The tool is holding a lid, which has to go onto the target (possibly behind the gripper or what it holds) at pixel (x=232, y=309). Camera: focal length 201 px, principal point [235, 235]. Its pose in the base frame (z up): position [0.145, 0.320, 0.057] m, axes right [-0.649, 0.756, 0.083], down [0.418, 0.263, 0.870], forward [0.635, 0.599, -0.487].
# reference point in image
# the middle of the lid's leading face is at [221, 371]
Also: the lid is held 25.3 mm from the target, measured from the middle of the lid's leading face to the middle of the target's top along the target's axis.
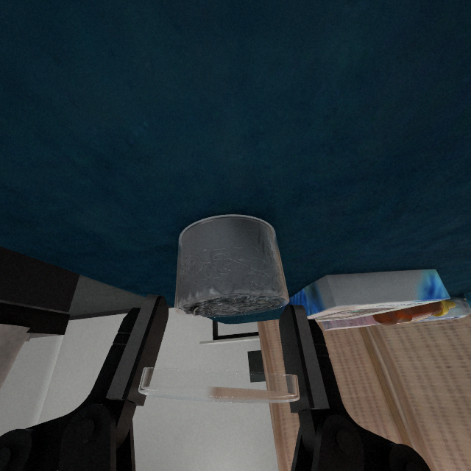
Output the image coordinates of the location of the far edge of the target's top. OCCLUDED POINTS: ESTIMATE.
[232, 317]
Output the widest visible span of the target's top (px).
117
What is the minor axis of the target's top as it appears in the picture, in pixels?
20
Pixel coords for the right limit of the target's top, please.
[288, 304]
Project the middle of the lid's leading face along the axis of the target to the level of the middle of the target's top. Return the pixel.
[218, 306]
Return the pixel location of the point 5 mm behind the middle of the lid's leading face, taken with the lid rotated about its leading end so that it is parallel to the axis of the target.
[221, 387]
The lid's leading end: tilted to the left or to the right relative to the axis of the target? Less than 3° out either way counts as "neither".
Right
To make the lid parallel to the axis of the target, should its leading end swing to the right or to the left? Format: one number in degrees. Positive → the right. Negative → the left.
-7
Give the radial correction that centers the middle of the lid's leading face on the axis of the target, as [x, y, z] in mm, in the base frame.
[3.8, 11.9, 0.0]
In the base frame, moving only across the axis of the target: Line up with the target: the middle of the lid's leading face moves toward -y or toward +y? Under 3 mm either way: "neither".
+y
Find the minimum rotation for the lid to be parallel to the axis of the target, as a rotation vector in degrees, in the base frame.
[-9, 0, 0]
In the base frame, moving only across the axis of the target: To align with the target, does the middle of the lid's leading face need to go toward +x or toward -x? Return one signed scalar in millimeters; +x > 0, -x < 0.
4
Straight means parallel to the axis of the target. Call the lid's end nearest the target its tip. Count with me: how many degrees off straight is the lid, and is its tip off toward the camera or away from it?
6 degrees, away from the camera.
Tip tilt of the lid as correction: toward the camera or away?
As correction, the tip should be tilted 6° toward the camera.
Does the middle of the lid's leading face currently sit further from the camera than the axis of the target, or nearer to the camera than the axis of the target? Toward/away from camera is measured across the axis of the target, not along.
Nearer
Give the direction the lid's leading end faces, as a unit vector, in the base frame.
[0.00, 0.16, -0.99]
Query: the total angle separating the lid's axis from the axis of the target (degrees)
9
